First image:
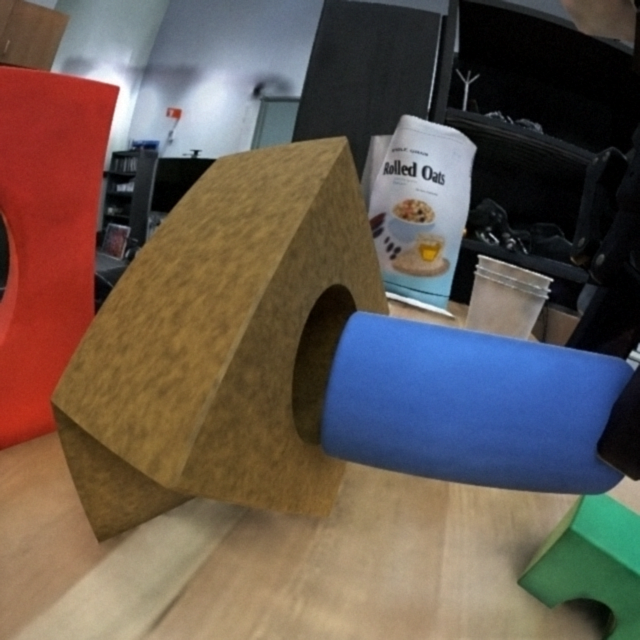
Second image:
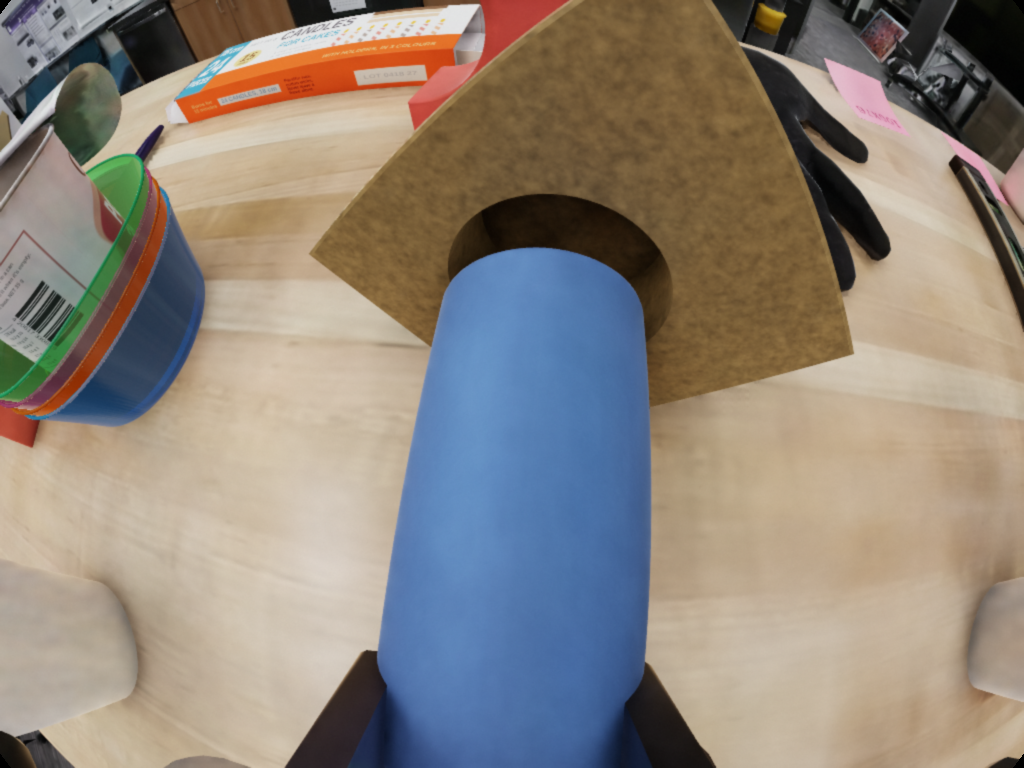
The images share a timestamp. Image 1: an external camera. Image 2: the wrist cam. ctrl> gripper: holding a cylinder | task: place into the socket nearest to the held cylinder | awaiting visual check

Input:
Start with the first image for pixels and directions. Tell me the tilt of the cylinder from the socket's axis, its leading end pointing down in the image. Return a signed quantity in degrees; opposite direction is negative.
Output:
-1
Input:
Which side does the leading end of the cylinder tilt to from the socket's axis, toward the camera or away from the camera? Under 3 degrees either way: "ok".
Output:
Toward
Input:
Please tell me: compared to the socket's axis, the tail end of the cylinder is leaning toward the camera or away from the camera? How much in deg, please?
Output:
9 degrees away
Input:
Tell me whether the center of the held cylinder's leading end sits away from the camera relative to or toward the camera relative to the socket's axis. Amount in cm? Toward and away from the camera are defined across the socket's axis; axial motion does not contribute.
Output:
0.04 cm toward
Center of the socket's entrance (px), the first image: (332, 366)
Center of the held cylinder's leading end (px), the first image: (342, 383)
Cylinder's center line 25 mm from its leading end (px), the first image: (437, 402)
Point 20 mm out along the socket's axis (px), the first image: (406, 378)
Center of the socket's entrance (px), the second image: (557, 292)
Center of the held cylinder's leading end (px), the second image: (542, 316)
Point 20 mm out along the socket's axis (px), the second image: (537, 377)
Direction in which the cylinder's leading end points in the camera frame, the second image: [0.10, -0.88, 0.46]
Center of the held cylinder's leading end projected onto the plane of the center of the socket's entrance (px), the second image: (545, 302)
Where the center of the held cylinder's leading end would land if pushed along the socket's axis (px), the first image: (329, 381)
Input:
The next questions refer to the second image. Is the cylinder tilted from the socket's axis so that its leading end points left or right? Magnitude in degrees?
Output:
8 degrees left
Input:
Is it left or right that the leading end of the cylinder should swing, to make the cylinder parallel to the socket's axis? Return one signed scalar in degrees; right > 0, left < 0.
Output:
+8
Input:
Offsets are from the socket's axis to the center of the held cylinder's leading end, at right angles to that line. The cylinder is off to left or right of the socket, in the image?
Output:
Left
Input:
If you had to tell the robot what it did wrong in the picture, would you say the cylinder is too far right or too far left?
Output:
I'd say it's too far left.
